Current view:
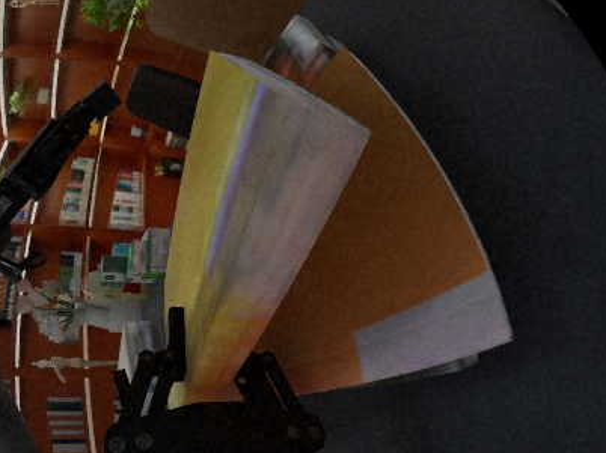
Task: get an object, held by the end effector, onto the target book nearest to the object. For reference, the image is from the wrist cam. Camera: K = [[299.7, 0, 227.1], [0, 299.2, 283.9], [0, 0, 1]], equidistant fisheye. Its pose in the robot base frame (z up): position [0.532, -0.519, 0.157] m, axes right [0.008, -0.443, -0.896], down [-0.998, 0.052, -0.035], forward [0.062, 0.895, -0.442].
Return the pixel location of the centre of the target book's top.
[269, 264]

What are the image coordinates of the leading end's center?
[217, 256]

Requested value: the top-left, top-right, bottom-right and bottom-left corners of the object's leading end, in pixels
[242, 57], [375, 133], [198, 433], [185, 283]

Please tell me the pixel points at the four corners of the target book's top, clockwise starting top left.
[342, 45], [511, 341], [214, 404], [194, 244]

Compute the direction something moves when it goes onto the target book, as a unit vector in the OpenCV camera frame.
[0.90, 0.04, 0.44]

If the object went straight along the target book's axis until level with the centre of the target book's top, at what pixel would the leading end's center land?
[256, 260]

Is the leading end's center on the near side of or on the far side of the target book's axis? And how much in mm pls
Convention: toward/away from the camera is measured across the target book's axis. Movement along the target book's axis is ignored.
14.3 mm to the far side

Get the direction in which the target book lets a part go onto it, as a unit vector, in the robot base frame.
[0.00, 0.00, -1.00]

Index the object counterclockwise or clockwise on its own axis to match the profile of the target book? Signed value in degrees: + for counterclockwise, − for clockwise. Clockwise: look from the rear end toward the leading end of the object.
-19

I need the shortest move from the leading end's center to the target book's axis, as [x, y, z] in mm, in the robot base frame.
[-4.4, -13.8, 0.0]

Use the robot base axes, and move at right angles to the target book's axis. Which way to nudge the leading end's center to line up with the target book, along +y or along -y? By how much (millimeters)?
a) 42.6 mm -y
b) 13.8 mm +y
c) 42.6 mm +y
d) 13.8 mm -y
d

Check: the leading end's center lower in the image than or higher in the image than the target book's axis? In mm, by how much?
2.1 mm higher

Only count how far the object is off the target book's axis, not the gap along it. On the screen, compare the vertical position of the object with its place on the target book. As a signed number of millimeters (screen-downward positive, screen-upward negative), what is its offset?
-2.1 mm

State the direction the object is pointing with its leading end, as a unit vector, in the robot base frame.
[-0.04, -0.17, -0.98]

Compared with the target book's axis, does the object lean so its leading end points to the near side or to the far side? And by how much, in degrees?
10 deg to the near side

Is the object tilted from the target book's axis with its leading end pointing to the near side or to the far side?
near side

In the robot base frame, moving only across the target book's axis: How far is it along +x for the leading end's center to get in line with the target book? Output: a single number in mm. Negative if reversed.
-4.4
